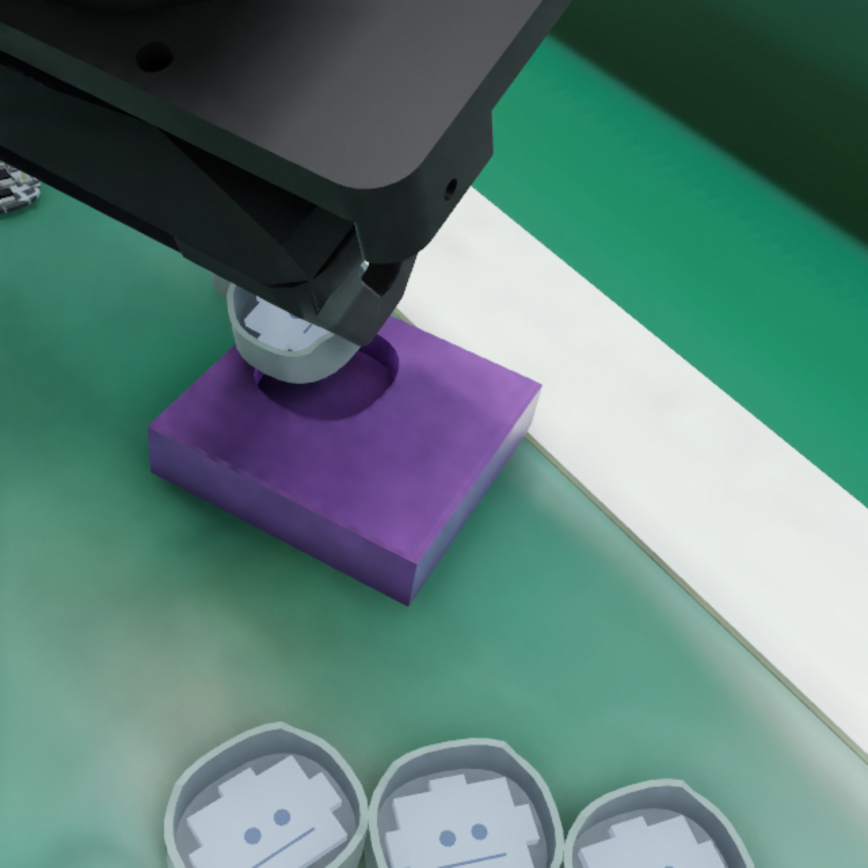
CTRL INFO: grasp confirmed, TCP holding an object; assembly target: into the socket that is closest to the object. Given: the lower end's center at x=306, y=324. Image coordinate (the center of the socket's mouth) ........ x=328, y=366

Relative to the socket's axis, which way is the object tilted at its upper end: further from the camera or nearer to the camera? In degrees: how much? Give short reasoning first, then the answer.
Lower end at x=306, y=324
10 mm back along its center line: x=301, y=293
If it were straight, that would be at x=308, y=286
The difference has a component of 6.7 px nearer to the camera
At about 3.27 px/mm, that's 6.7 / 3.27 = 2.0 mm
Its upper end leans asin(2.0 / 10) = 12° that way, so its lower end points further from the camera
Final answer: 12° nearer
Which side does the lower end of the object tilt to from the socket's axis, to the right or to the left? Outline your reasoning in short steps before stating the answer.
Lower end at x=306, y=324
10 mm back along its center line: x=301, y=293
If it were straight, that would be at x=308, y=286
The difference has a component of 6.5 px to the left
At about 5.18 px/mm, that's 6.5 / 5.18 = 1.3 mm
Its upper end leans asin(1.3 / 10) = 7° that way, so its lower end points to the right
Final answer: Right
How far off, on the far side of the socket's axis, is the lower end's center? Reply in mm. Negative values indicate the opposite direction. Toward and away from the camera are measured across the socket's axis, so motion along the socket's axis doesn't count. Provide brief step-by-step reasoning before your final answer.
Lower end at x=306, y=324, socket at x=328, y=366
Gap along the axis ≈ 6.0 mm
Pushed straight in, it lands at x=304, y=346
Its miss has a component of 17.9 px further from the camera
Scale that way ≈ 3.31 px/mm
Offset = 17.9 / 3.31 = 5.4 mm
Final answer: +5.4
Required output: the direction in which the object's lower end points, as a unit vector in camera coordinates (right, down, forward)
[-0.01, 0.53, 0.85]
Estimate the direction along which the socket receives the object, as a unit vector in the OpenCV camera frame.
[-0.13, 0.68, 0.72]
